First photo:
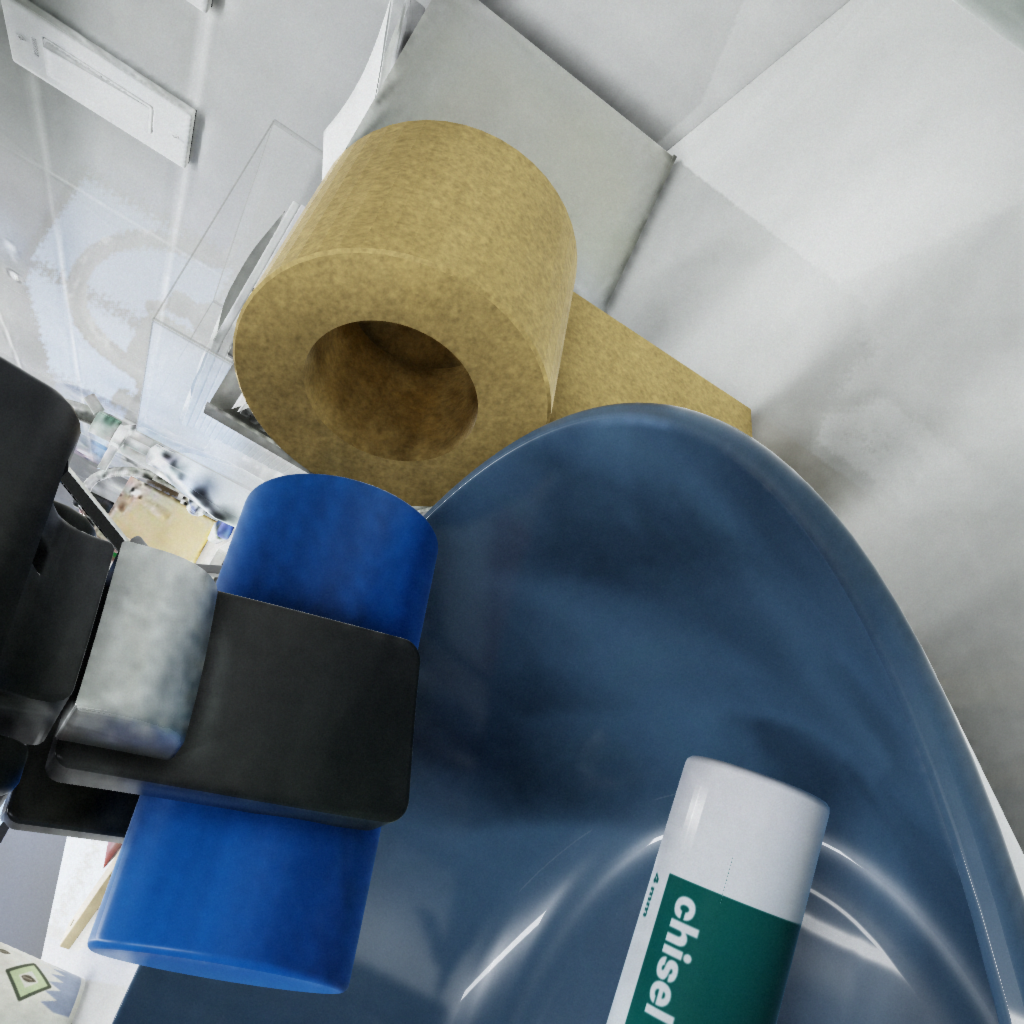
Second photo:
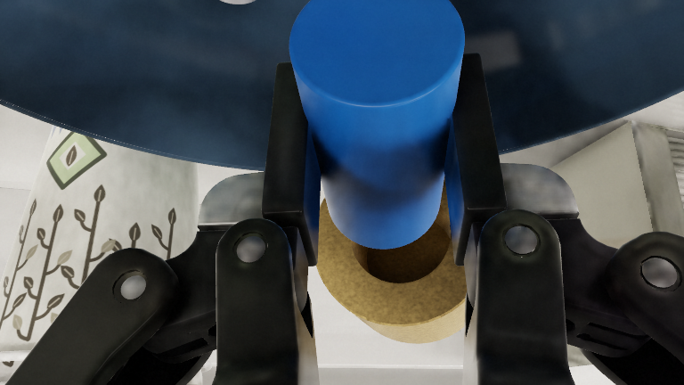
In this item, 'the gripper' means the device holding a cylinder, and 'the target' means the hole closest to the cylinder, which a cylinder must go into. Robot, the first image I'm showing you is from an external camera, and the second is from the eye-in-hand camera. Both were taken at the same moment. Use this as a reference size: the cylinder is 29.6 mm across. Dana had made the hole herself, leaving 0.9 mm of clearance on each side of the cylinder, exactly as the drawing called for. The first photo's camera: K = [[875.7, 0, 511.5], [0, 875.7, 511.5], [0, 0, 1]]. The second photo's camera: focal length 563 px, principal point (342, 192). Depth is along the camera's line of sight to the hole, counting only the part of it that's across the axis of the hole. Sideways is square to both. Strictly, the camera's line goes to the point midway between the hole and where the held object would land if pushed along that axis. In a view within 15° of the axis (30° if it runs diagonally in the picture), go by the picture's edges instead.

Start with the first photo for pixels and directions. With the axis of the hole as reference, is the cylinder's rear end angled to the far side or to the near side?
Far side

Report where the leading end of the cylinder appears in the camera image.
(343, 529)

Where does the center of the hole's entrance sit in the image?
(390, 395)

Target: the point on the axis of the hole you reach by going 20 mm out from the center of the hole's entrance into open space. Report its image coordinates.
(360, 474)

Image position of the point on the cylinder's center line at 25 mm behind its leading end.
(300, 682)

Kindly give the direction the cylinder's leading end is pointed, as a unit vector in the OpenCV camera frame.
[0.13, -0.83, 0.55]

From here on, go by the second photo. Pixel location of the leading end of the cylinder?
(383, 197)

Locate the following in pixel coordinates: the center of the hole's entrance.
(399, 233)

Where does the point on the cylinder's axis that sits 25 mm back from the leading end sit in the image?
(380, 146)

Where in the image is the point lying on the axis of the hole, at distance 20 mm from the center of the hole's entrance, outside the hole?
(390, 213)

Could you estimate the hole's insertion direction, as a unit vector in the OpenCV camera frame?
[0.22, 0.35, 0.91]

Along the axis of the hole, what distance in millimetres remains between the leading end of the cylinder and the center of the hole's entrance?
32 mm

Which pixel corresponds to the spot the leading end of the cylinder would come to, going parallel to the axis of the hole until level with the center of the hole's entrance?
(399, 232)

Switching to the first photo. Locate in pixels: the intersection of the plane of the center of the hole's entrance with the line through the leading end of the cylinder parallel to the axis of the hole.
(392, 396)
